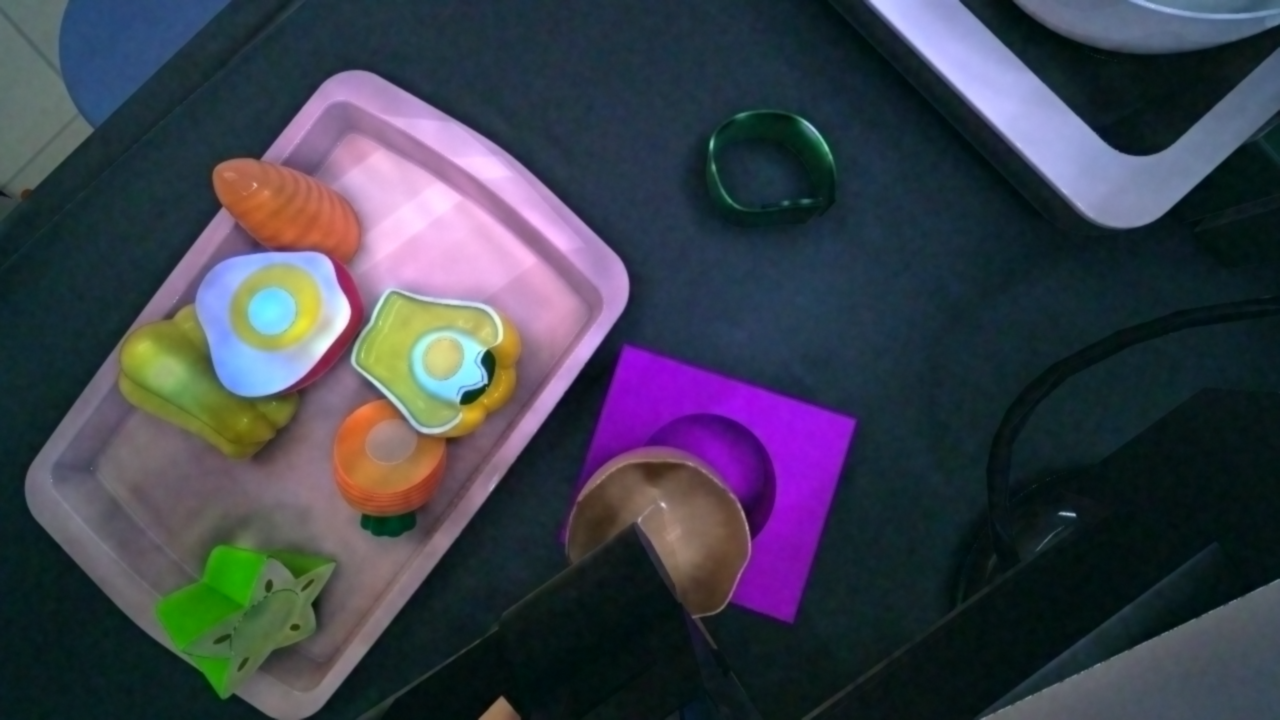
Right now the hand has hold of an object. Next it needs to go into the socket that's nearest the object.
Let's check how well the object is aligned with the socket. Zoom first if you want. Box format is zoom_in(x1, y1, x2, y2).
zoom_in(510, 270, 870, 630)
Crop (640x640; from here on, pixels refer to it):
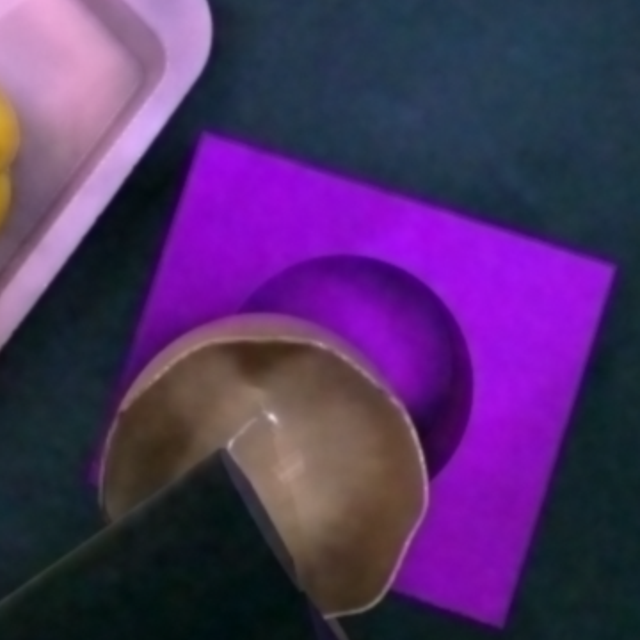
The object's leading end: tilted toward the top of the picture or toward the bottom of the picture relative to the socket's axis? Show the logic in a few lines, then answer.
Leading end at (261, 398)
30 mm back along its center line: (262, 494)
If it were straight, that would be at (260, 449)
The difference has a component of 47.1 px toward the bottom of the picture
At about 7.45 px/mm, that's 47.1 / 7.45 = 6.3 mm
Its back end leans asin(6.3 / 30) = 12° that way, so its leading end points toward the top of the picture
Answer: Up
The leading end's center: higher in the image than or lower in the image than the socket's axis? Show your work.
Leading end at (261, 398), socket at (344, 383)
Gap along the axis ≈ 5.4 mm
Pushed straight in, it lands at (261, 391)
Its miss has a component of 9.0 px toward the bottom of the picture
Scale that way ≈ 5.76 px/mm
Offset = 9.0 / 5.76 = 1.6 mm
Answer: Lower
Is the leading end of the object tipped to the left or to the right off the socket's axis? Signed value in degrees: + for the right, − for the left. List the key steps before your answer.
Leading end at (261, 398)
30 mm back along its center line: (262, 494)
If it were straight, that would be at (260, 449)
The difference has a component of 2.2 px to the right
At about 7.36 px/mm, that's 2.2 / 7.36 = 0.3 mm
Its back end leans asin(0.3 / 30) = 1° that way, so its leading end points to the left
Answer: -1
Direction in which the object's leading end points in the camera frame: [0.03, -0.17, 0.98]
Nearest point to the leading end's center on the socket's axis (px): (347, 389)
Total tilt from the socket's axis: 12°
